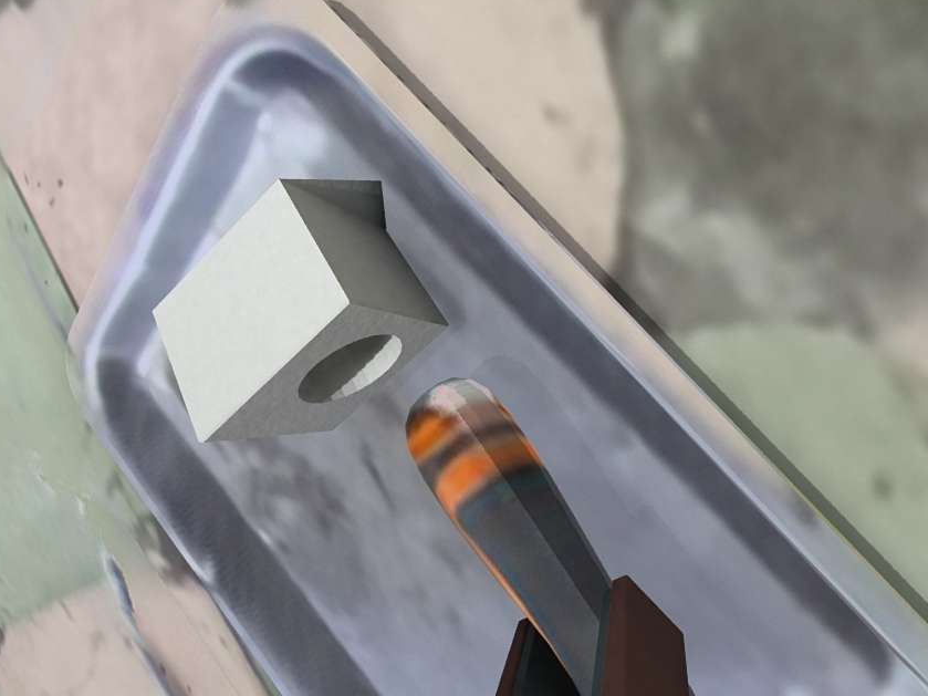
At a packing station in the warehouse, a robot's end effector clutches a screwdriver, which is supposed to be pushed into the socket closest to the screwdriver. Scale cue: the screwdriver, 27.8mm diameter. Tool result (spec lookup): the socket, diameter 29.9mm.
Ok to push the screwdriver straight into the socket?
No. Tilt the screwdriver's tail end 4° to the left and 14° toward the viewer, pivoting on its leading end. Move the screwdriver 15 mm to the left. Then guide it straight in.
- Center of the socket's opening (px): x=352, y=369
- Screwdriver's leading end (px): x=429, y=389
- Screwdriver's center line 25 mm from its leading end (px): x=483, y=468
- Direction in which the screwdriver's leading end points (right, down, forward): [-0.59, -0.79, 0.18]
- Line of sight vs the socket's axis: 65°
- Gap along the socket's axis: 16 mm
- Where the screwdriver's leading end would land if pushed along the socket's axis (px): x=400, y=342
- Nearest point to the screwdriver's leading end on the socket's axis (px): x=379, y=419
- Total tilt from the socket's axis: 15°
